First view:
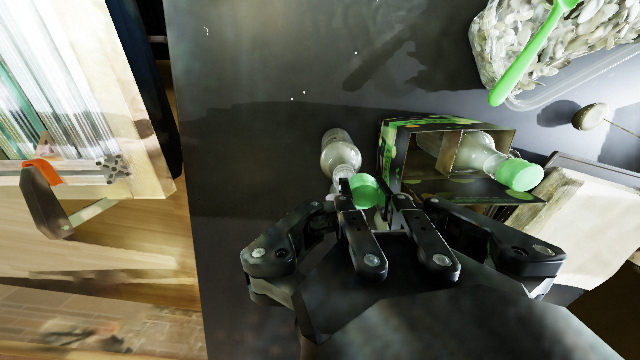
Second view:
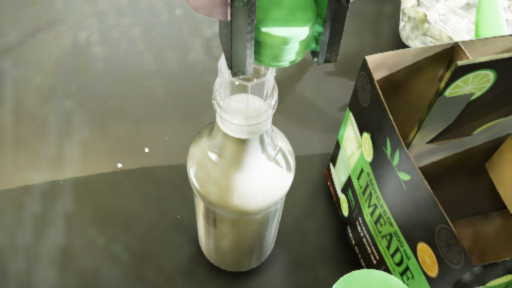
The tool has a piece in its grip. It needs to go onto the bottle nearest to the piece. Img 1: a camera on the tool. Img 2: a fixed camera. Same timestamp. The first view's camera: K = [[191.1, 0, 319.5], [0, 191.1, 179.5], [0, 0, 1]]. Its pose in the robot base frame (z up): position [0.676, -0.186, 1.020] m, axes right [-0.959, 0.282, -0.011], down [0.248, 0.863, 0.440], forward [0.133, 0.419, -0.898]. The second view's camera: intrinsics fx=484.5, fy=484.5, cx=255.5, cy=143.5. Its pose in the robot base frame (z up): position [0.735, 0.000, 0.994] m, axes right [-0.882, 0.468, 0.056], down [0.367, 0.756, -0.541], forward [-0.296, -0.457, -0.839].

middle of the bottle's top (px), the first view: (347, 188)
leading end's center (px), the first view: (360, 185)
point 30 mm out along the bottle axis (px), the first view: (351, 207)
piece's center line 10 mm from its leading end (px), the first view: (362, 192)
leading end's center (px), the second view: (273, 38)
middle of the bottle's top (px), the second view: (247, 63)
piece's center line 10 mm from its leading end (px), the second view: (277, 19)
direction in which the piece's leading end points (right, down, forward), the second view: [-0.08, 0.44, 0.90]
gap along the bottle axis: 5 mm
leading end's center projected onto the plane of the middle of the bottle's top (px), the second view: (272, 48)
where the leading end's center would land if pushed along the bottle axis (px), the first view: (359, 182)
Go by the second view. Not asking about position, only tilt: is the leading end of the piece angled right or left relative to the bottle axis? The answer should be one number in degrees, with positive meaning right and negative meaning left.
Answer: -2
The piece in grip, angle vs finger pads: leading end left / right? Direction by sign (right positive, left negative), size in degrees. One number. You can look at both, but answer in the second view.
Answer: 0
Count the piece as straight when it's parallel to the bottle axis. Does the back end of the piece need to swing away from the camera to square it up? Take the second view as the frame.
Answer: Yes
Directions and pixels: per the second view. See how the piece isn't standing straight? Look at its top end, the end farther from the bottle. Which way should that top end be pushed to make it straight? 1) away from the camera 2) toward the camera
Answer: 1
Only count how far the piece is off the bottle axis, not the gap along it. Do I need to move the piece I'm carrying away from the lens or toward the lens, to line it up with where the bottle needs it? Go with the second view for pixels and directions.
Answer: I need to move it toward the lens.
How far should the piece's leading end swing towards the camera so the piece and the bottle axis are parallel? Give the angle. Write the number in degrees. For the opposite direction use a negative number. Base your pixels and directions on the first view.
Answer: -6
